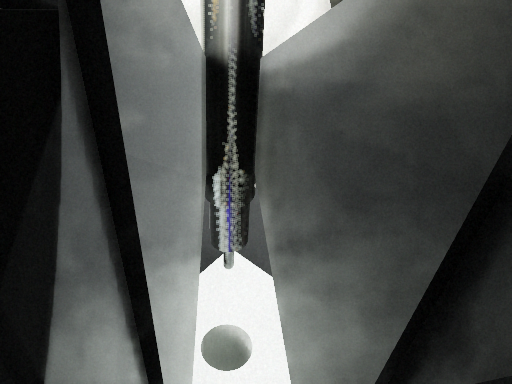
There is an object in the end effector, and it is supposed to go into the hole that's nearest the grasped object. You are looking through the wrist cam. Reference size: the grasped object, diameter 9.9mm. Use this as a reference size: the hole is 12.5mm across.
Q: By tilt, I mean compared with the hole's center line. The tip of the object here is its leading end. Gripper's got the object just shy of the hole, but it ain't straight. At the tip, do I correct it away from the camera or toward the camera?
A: Away
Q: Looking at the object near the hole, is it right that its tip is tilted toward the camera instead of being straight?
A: Yes
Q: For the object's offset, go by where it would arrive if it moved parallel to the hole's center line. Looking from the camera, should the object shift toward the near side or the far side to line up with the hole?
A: Near side
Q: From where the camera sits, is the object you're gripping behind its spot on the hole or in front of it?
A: Behind
